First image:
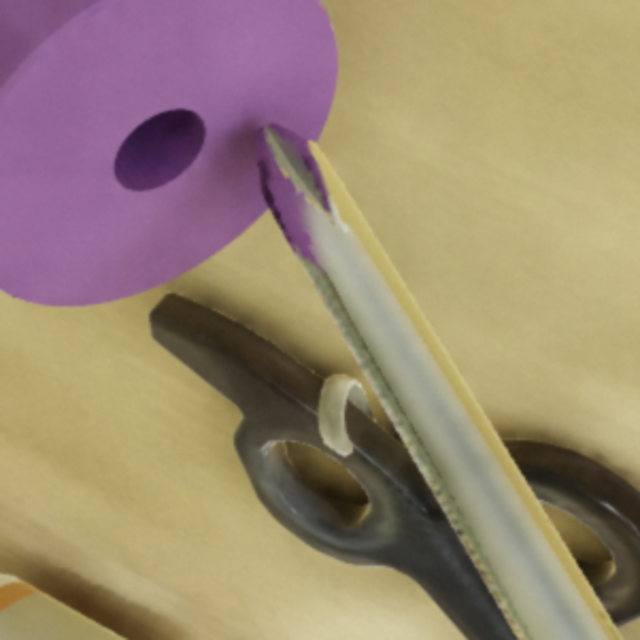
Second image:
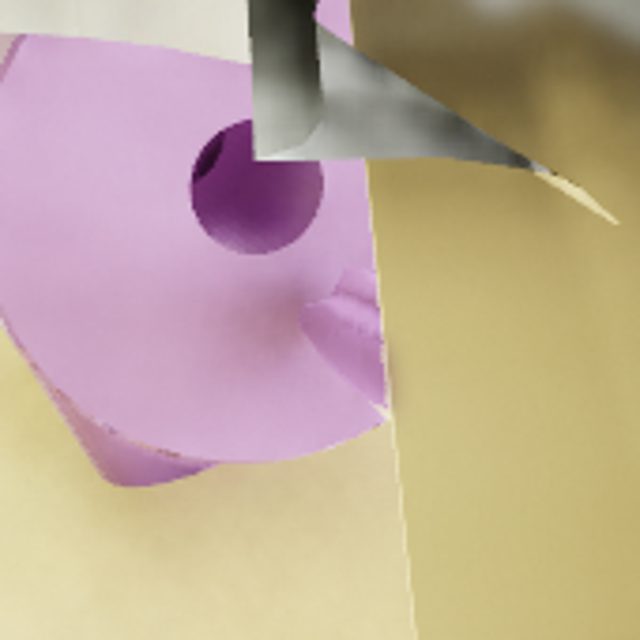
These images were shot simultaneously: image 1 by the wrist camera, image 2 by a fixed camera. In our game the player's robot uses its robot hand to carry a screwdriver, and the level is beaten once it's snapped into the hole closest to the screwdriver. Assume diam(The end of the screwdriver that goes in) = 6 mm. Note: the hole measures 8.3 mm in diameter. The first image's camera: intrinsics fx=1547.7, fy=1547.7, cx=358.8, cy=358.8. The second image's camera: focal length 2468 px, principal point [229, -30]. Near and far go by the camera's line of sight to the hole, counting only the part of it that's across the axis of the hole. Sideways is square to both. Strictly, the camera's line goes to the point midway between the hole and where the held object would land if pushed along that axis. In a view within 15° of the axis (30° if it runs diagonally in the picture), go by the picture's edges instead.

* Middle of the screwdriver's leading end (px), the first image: [267, 132]
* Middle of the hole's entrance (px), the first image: [160, 150]
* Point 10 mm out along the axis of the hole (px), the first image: [226, 235]
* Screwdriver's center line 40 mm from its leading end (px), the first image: [512, 542]
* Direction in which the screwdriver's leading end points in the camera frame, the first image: [-0.45, -0.77, 0.45]
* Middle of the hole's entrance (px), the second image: [257, 186]
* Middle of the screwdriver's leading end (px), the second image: [338, 310]
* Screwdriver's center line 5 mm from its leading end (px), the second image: [352, 320]
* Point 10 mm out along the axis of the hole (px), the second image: [299, 212]
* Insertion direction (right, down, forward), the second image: [-0.23, -0.06, 0.97]
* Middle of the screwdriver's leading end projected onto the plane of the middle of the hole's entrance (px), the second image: [328, 303]
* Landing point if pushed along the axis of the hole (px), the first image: [252, 115]
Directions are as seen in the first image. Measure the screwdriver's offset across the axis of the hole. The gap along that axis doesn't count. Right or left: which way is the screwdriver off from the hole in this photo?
It's off to the right.
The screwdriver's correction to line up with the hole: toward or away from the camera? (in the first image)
Toward
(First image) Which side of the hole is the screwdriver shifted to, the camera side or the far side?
The far side, 4.2 mm.
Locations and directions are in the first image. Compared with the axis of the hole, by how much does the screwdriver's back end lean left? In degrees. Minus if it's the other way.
8
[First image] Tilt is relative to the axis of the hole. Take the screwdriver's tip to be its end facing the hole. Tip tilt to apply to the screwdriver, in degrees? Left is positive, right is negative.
+8°
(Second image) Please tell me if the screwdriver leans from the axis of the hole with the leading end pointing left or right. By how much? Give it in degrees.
Right, 6 deg
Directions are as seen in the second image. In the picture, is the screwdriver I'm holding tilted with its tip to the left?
No
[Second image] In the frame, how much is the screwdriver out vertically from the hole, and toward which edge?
7.4 mm, toward the bottom edge
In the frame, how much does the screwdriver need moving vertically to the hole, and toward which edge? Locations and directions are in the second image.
7.4 mm, toward the top edge
